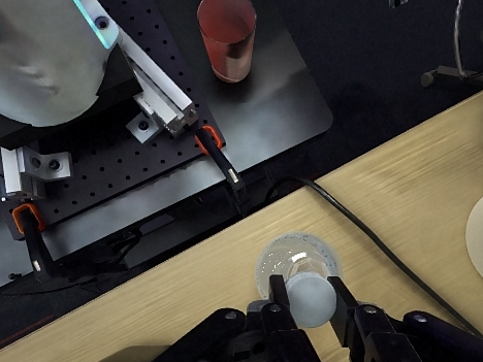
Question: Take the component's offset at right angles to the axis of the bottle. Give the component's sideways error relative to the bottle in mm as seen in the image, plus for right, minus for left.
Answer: -4.7 mm

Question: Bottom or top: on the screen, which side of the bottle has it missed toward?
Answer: bottom

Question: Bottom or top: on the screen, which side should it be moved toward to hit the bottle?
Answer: top
